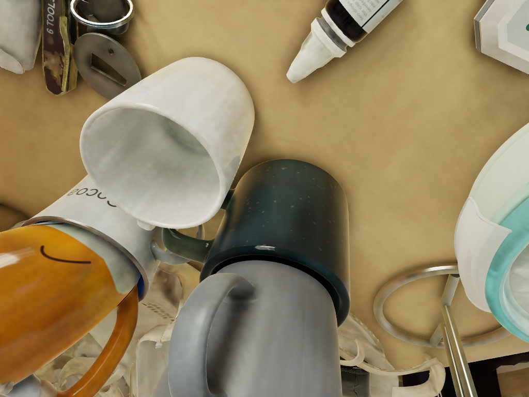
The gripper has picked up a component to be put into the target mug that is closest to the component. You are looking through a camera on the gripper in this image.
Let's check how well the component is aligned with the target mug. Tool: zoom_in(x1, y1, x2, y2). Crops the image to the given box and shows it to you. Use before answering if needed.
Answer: zoom_in(90, 147, 340, 397)
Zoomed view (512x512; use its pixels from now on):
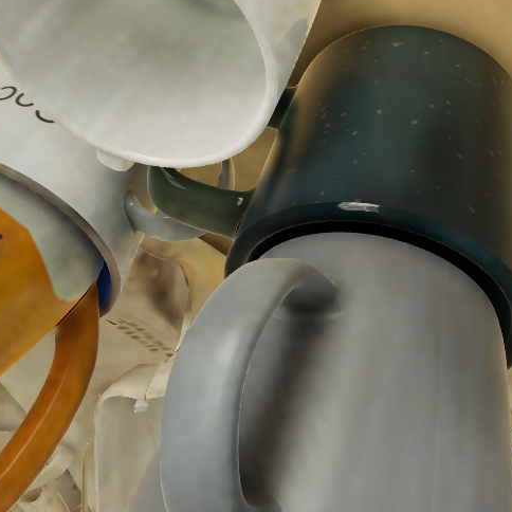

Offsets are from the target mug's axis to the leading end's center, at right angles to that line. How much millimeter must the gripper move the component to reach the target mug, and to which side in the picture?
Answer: 0.8 mm to the right

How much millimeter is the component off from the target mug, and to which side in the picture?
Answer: 0.8 mm to the left

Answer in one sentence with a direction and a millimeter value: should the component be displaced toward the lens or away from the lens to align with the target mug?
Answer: It should be displaced 5.5 mm away from the lens.

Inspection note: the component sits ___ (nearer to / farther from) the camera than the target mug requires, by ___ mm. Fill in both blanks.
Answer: Nearer to, 5.5 mm

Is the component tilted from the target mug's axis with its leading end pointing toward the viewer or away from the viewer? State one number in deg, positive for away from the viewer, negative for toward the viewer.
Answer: 0

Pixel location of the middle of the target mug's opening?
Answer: (371, 317)

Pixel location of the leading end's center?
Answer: (368, 314)

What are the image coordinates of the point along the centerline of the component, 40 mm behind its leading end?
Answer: (340, 455)

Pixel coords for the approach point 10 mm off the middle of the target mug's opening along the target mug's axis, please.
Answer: (365, 347)

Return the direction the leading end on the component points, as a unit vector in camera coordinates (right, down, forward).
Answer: [0.19, -0.62, 0.76]

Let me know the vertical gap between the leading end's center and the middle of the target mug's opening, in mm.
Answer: 2.7 mm

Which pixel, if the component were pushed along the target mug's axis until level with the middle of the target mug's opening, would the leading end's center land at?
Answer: (370, 307)

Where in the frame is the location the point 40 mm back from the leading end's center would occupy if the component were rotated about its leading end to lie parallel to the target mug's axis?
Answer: (340, 455)
